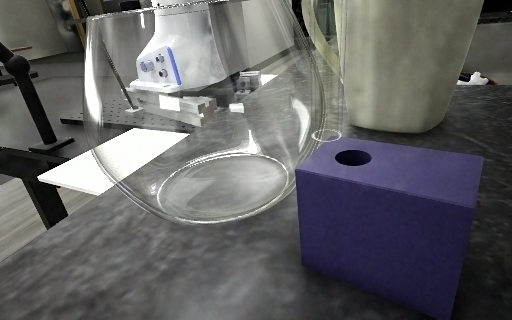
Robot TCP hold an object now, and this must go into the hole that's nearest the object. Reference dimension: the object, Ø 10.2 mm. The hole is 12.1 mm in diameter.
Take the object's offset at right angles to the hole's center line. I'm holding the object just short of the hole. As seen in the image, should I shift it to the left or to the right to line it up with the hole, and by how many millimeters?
To the right, 9 mm

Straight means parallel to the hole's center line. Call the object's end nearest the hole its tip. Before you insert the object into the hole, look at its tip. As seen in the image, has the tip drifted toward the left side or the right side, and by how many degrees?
The left side, 2 degrees

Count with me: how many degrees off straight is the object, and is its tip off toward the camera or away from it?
3 degrees, away from the camera.
